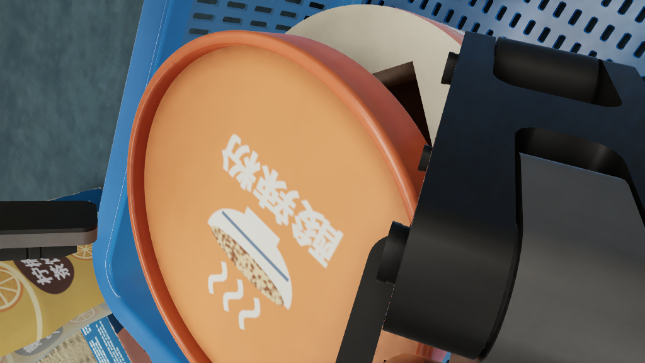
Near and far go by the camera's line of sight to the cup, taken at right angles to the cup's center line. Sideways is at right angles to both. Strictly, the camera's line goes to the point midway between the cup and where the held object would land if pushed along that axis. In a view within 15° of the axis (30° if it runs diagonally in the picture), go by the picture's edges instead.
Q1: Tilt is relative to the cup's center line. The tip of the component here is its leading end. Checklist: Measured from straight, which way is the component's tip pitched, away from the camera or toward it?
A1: The tip is pitched 5° toward the camera.

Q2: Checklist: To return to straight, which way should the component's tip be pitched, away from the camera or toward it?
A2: The tip should be pitched 5° away from the camera.

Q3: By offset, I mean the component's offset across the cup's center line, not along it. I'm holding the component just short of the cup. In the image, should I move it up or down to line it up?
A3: up

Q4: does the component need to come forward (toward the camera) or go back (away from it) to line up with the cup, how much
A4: forward, 10.5 mm

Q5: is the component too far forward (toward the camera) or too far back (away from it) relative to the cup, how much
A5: too far back, 10.5 mm

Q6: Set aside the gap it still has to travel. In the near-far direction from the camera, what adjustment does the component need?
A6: Move it nearer the camera.
